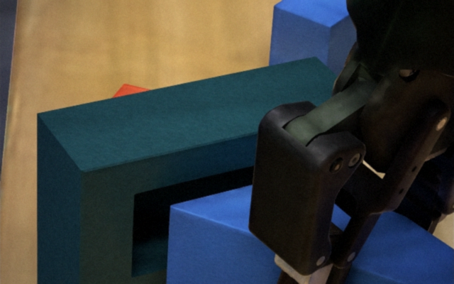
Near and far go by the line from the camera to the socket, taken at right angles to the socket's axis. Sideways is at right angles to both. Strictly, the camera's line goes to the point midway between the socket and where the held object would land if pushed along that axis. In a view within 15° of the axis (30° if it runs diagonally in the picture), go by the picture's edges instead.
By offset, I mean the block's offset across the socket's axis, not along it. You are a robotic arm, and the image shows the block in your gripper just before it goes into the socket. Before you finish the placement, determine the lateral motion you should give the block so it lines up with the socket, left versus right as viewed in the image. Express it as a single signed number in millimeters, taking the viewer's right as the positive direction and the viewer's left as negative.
-5 mm
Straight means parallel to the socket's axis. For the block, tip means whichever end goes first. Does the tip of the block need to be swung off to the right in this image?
Yes.
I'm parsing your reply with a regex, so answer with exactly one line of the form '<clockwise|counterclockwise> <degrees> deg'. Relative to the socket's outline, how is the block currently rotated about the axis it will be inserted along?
clockwise 3 deg
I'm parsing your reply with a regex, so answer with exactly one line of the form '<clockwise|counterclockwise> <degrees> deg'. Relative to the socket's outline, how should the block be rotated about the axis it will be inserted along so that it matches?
counterclockwise 3 deg
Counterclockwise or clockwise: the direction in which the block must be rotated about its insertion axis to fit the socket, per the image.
counterclockwise
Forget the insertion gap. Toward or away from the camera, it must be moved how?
Toward the camera
